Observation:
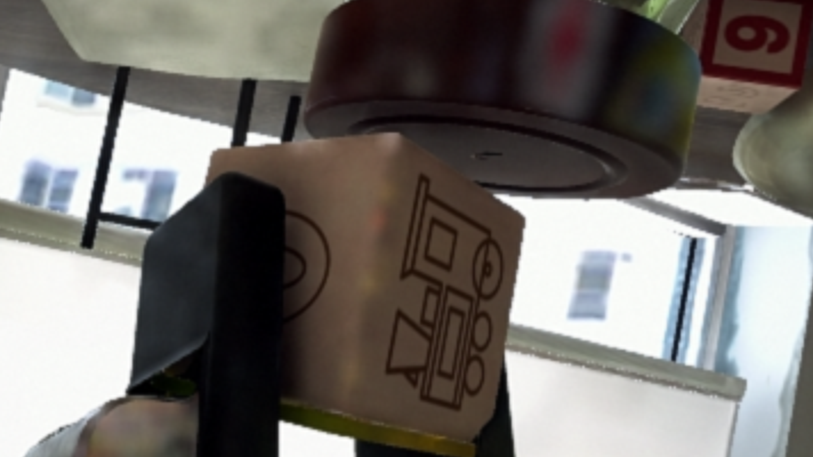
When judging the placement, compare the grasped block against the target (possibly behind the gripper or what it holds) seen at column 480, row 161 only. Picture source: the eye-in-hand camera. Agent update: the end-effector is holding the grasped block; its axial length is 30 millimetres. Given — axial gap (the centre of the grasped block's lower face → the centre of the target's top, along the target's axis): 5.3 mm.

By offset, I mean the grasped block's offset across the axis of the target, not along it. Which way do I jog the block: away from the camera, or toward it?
away

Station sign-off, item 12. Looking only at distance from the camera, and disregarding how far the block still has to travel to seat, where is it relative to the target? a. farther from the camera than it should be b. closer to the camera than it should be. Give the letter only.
b

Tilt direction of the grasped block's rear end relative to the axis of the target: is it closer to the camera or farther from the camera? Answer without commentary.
Closer

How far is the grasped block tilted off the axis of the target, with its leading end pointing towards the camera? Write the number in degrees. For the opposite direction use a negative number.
-5

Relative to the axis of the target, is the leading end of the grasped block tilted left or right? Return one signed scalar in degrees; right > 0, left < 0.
0

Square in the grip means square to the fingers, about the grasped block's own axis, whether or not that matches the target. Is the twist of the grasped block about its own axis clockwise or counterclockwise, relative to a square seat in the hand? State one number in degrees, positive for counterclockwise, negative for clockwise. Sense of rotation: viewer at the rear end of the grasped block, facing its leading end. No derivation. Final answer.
-12

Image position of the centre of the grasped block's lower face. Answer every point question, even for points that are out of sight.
[368, 180]

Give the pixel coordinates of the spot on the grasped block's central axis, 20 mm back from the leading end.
[334, 341]

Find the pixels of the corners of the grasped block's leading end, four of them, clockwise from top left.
[204, 147], [398, 128], [537, 214], [347, 215]

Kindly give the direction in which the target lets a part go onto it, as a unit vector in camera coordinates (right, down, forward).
[0.21, -0.98, 0.07]

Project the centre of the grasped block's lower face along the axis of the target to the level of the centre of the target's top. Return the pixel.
[376, 138]

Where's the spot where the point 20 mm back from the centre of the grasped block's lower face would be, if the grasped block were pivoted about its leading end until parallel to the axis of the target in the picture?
[335, 342]
